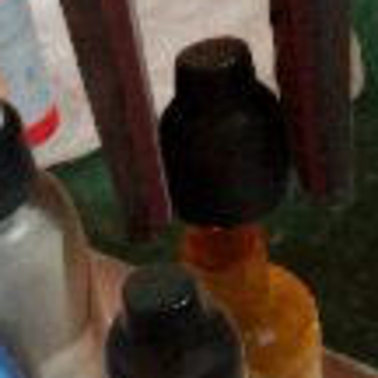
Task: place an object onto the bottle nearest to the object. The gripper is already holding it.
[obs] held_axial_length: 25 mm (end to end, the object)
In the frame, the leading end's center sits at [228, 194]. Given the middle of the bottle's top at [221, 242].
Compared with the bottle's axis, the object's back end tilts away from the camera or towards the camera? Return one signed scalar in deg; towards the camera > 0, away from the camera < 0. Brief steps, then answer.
Leading end at [228, 194]
20 mm back along its center line: [213, 81]
If it were straight, that would be at [216, 87]
The difference has a component of 7.0 px away from the camera
At about 3.73 px/mm, that's 7.0 / 3.73 = 1.9 mm
Its back end leans asin(1.9 / 20) = 5° that way, so its leading end points towards the camera
Final answer: -5

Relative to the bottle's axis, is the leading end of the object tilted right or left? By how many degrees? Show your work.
Leading end at [228, 194]
20 mm back along its center line: [213, 81]
If it were straight, that would be at [216, 87]
The difference has a component of 3.1 px left
At about 7.23 px/mm, that's 3.1 / 7.23 = 0.4 mm
Its back end leans asin(0.4 / 20) = 1° that way, so its leading end points right
Final answer: 1° right

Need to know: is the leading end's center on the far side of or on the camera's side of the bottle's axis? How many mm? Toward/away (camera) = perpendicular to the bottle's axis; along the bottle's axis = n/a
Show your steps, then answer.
Leading end at [228, 194], bottle at [221, 242]
Gap along the axis ≈ 11.4 mm
Pushed straight on, it lands at [234, 245]
Its miss has a component of 5.3 px towards the camera
Scale that way ≈ 3.96 px/mm
Offset = 5.3 / 3.96 = 1.3 mm
Final answer: 1.3 mm to the camera's side
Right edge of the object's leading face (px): [292, 184]
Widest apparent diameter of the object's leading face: 126 px
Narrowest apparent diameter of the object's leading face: 67 px
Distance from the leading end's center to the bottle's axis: 2.4 mm
